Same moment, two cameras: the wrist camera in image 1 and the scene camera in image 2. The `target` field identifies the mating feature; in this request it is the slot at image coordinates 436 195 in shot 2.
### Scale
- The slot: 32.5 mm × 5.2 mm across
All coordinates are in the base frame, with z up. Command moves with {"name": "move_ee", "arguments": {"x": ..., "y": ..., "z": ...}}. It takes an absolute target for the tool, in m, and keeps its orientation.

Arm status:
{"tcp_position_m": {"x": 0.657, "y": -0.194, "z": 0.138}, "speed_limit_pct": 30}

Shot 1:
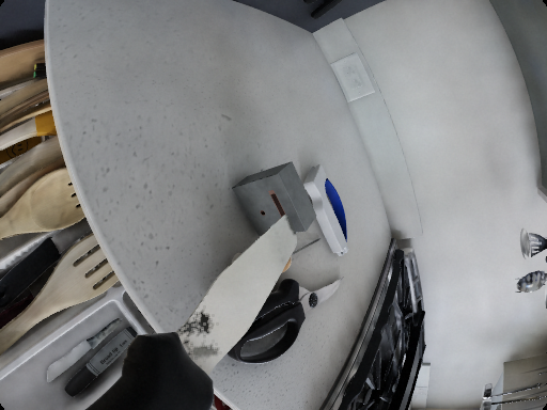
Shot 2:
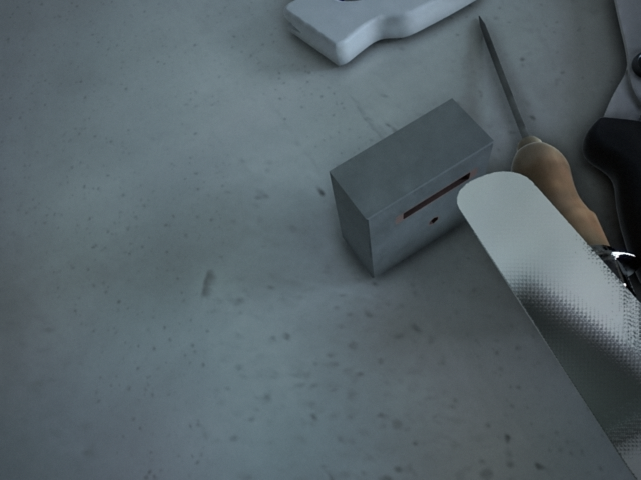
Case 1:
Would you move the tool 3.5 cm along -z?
{"name": "move_ee", "arguments": {"x": 0.657, "y": -0.194, "z": 0.103}}
